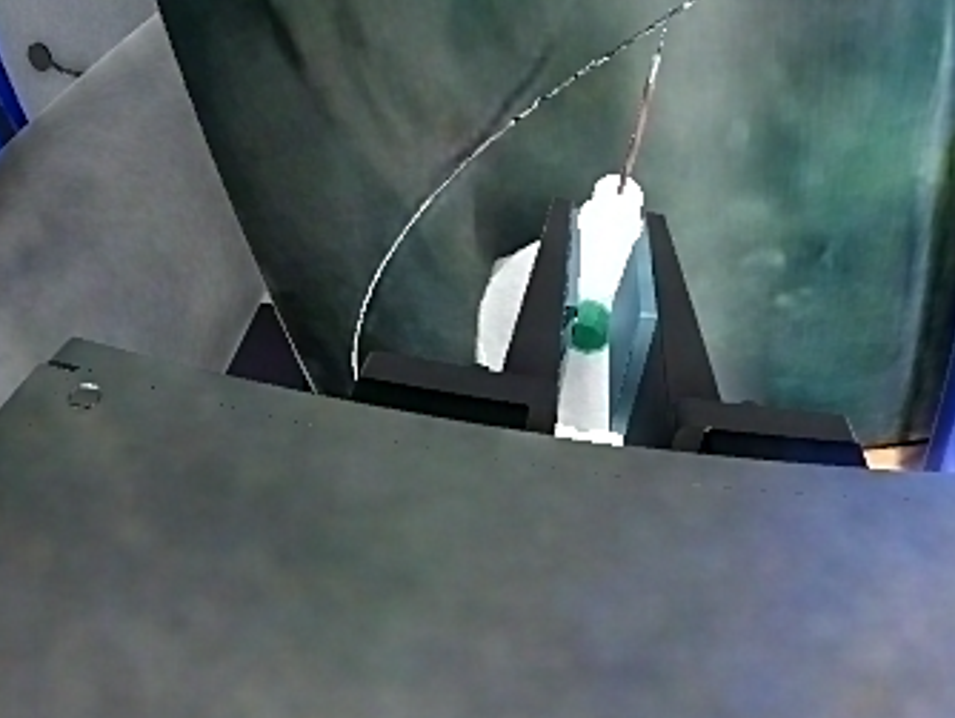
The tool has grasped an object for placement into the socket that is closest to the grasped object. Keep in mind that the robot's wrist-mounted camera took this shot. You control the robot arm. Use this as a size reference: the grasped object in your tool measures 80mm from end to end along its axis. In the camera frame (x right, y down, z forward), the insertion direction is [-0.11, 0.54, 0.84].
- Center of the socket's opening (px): [588, 326]
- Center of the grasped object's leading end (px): [592, 280]
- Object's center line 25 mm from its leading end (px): [610, 221]
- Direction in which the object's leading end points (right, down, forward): [-0.10, 0.55, 0.83]
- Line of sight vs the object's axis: 30.2°
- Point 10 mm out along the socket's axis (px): [594, 309]
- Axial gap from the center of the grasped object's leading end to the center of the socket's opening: 27 mm
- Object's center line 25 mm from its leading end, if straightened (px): [611, 223]
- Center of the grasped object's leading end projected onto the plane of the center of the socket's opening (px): [576, 328]
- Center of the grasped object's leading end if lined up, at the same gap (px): [605, 278]
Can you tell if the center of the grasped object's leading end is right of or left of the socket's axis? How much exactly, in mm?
3 mm left
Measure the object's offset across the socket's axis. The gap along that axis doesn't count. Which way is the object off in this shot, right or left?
It's off to the left.
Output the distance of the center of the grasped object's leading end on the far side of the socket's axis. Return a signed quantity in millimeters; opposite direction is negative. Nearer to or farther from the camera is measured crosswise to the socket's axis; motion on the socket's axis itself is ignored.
-2
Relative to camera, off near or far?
Near
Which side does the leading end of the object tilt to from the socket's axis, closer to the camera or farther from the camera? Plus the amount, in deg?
0.7° closer
